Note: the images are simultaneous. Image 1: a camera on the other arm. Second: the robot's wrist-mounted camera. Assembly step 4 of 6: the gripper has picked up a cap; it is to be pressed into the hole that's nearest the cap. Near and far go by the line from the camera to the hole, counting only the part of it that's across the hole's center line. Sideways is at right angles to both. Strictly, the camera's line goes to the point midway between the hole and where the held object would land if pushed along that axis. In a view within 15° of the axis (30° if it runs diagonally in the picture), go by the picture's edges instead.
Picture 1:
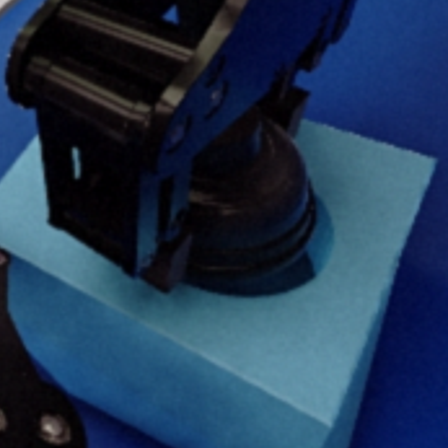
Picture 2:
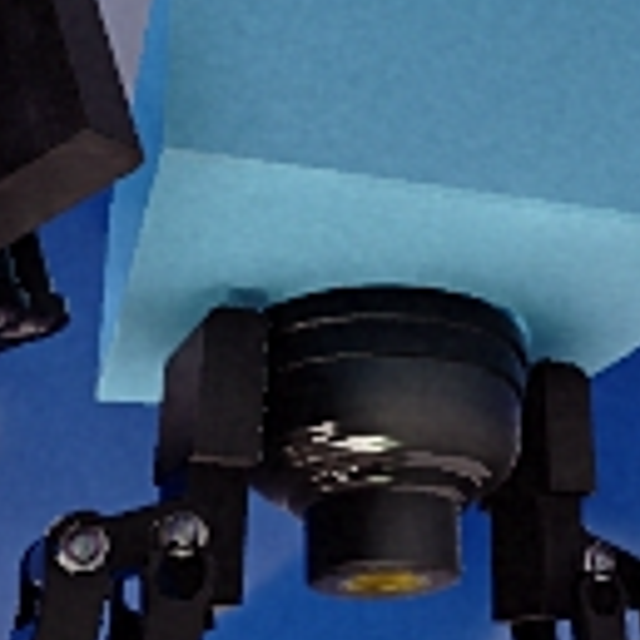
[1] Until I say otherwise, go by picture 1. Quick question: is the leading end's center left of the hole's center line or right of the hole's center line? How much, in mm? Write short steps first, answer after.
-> Leading end at [201, 203], hole at [215, 211]
Gap along the axis ≈ 1.7 mm
Pushed straight in, it lands at [200, 208]
Its miss has a component of 14.6 px left
Scale that way ≈ 5.19 px/mm
Offset = 14.6 / 5.19 = 2.8 mm
So: left, 2.8 mm
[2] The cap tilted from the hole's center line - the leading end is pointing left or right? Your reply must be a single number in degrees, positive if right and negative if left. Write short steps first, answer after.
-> Leading end at [201, 203]
10 mm back along its center line: [202, 176]
If it were straight, that would be at [206, 176]
The difference has a component of 4.4 px left
At about 5.35 px/mm, that's 4.4 / 5.35 = 0.8 mm
Its tail end leans asin(0.8 / 10) = 5° that way, so its leading end points right
So: 5
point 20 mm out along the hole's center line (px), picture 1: [226, 154]
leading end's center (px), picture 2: [376, 353]
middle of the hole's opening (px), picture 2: [374, 349]
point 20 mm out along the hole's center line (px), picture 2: [380, 490]
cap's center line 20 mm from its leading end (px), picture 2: [381, 495]
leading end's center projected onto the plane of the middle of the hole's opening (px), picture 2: [375, 341]
